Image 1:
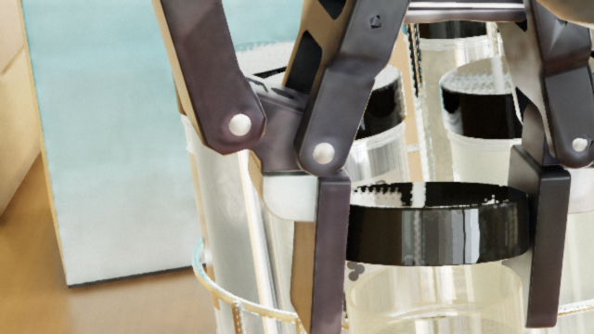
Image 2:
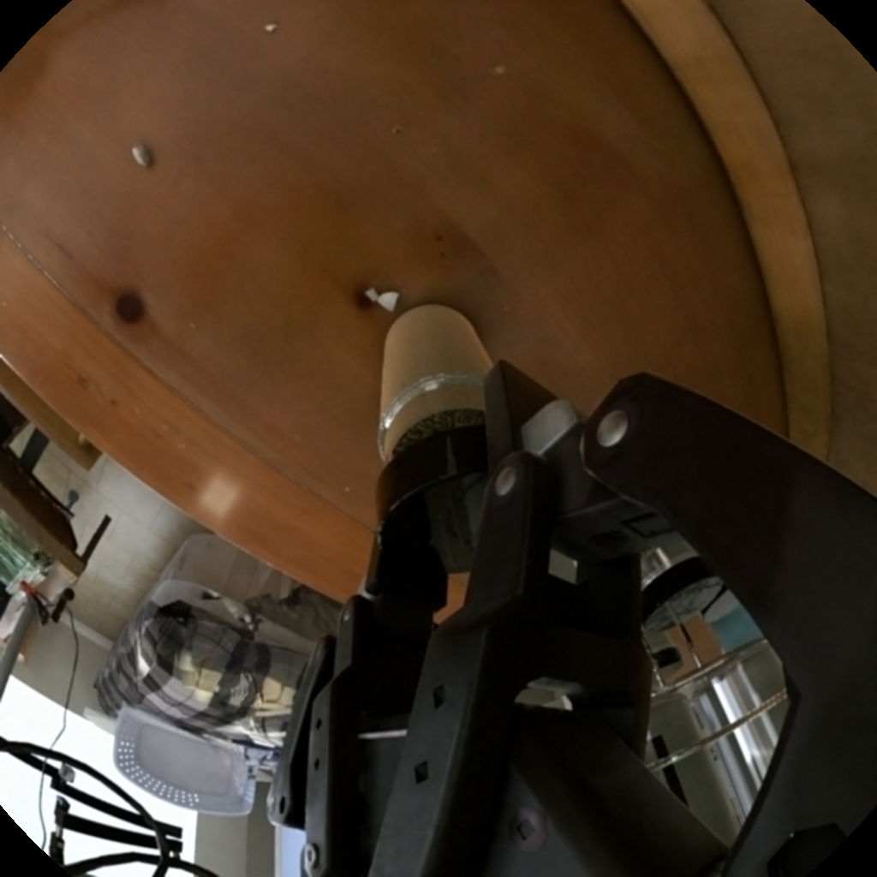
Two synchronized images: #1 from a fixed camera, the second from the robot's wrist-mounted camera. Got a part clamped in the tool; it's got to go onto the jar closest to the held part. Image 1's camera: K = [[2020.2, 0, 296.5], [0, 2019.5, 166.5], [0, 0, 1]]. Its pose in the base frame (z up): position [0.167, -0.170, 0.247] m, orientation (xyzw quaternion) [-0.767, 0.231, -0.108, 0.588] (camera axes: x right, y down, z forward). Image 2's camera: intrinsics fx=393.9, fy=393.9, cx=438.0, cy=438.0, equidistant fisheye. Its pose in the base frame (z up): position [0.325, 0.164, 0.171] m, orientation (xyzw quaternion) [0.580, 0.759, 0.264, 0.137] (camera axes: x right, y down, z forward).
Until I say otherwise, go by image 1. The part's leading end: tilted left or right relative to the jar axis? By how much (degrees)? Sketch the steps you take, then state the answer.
Leading end at (427, 249)
10 mm back along its center line: (427, 205)
If it were straight, that would be at (423, 207)
The difference has a component of 3.5 px right
At about 4.52 px/mm, that's 3.5 / 4.52 = 0.8 mm
Its tail end leans asin(0.8 / 10) = 5° that way, so its leading end points left
Answer: left, 5°

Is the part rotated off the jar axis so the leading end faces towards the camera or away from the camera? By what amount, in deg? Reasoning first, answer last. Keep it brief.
If it were straight, the part would be seen about 71° from end-on
It's seen about 81° from end-on
Its tail end leans 81 - 71 = 10° away from the camera, so its leading end points towards the camera
Answer: towards, 10°
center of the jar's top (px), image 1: (433, 288)
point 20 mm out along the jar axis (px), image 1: (425, 203)
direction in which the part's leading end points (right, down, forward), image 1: [0.02, 0.99, 0.12]
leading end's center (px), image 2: (464, 490)
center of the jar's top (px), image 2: (458, 468)
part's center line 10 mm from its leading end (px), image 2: (472, 523)
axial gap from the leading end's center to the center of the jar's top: 9.1 mm
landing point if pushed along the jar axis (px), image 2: (459, 467)
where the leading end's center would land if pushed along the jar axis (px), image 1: (431, 288)
